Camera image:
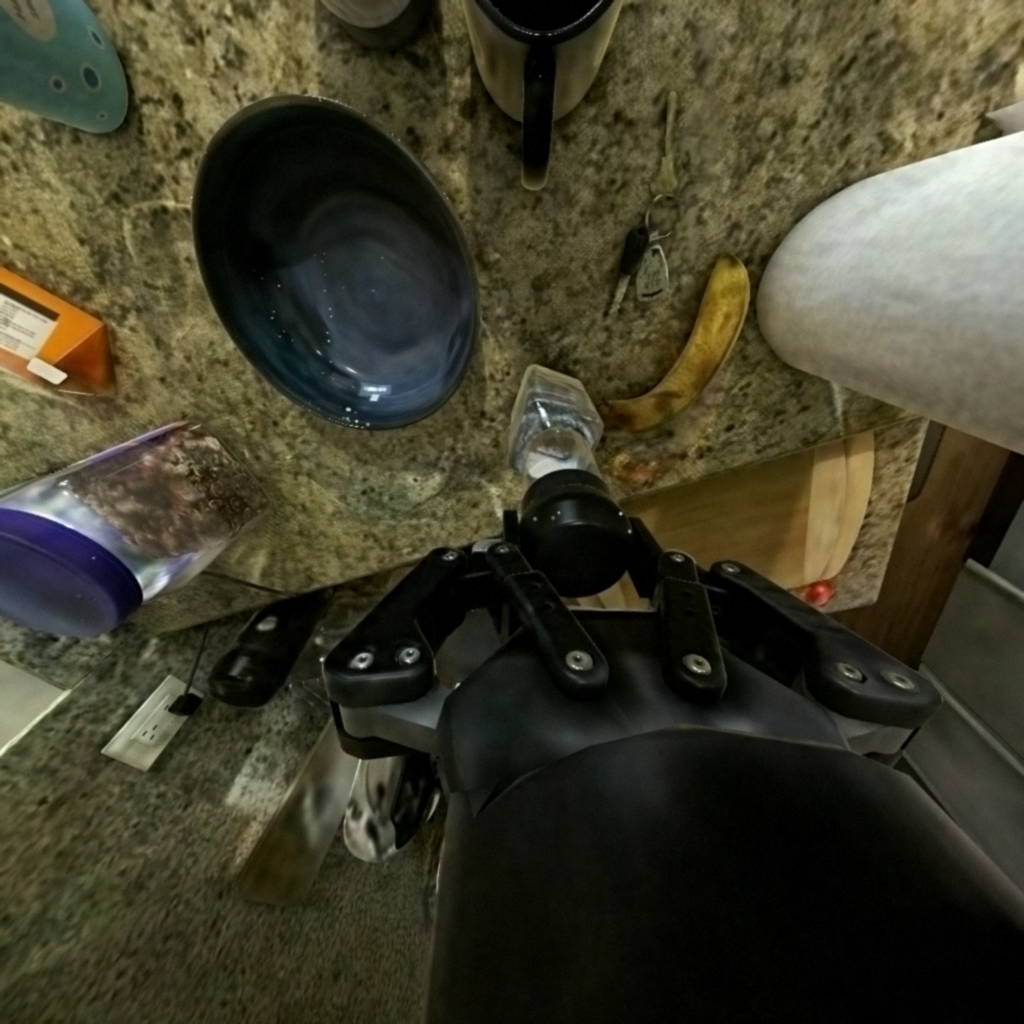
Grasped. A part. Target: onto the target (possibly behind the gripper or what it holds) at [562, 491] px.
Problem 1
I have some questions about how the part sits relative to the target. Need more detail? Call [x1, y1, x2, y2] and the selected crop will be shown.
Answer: [470, 390, 670, 590]
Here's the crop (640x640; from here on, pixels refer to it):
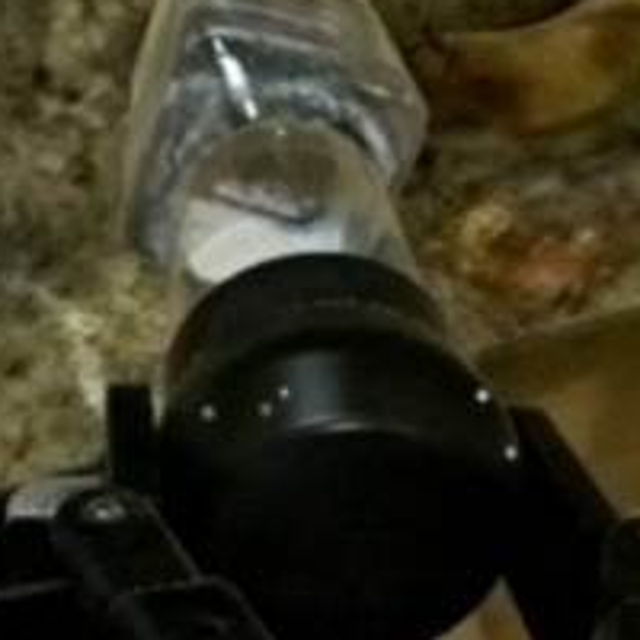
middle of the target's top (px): (296,326)
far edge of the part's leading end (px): (328,489)
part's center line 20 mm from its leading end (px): (323,456)
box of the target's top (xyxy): [173, 214, 420, 425]
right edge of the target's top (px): (422,302)
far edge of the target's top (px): (314,424)
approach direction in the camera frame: [0.03, -0.56, 0.83]
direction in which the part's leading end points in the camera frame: [0.02, -0.58, 0.82]
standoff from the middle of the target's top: 12.5 mm
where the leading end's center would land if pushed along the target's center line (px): (301,340)
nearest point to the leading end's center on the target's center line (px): (303,366)

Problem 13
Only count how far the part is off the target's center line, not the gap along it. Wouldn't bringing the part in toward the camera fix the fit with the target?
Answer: Yes

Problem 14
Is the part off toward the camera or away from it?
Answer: away

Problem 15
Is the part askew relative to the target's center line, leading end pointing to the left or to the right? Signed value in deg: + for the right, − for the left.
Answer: 0
